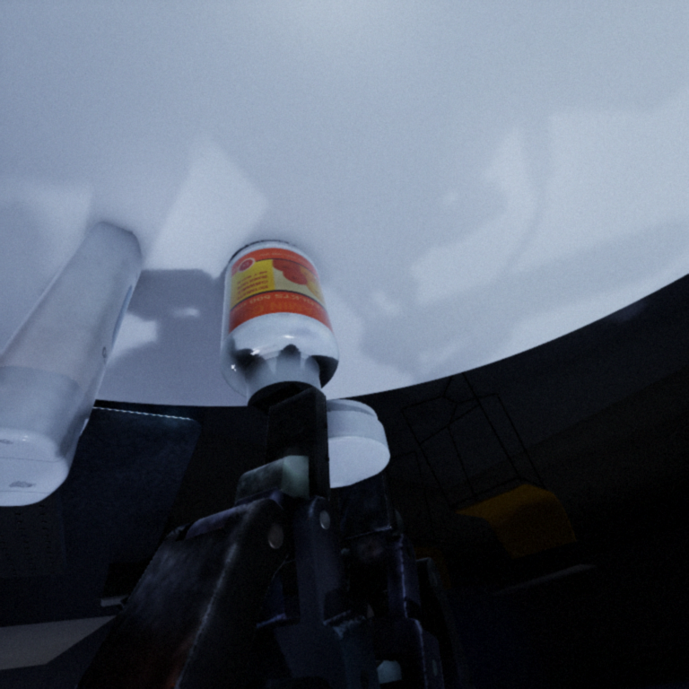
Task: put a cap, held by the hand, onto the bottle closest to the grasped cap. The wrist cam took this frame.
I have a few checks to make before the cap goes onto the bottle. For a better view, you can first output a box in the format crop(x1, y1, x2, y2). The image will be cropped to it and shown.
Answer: crop(240, 320, 490, 570)
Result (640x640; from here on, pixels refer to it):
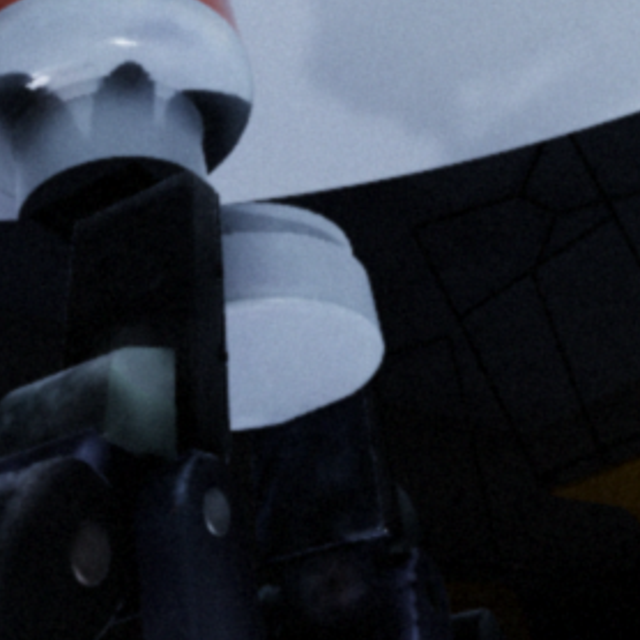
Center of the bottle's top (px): (117, 217)
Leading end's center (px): (237, 273)
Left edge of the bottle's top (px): (18, 234)
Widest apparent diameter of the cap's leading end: 233 px
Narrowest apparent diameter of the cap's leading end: 125 px
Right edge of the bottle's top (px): (213, 200)
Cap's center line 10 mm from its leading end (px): (244, 331)
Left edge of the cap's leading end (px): (121, 287)
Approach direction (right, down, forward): [-0.20, -0.70, 0.68]
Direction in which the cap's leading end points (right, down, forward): [-0.13, -0.70, 0.71]
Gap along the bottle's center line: 14.9 mm
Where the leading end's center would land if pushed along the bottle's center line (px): (221, 196)
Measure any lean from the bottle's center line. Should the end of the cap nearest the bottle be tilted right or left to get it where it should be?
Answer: left
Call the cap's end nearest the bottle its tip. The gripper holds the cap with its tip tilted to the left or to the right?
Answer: The tip is tilted to the right.
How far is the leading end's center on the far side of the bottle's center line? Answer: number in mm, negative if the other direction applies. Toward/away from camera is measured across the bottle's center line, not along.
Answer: -0.6
